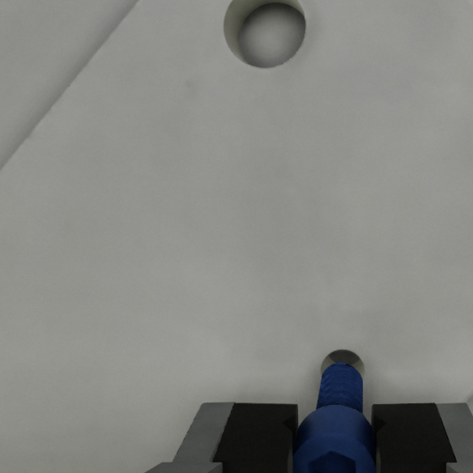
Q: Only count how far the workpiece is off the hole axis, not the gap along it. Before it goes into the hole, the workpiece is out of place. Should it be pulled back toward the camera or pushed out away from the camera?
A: Pushed out
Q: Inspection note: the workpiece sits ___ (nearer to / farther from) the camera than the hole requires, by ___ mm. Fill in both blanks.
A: Nearer to, 1 mm
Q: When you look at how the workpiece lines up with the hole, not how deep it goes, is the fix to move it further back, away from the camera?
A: Yes
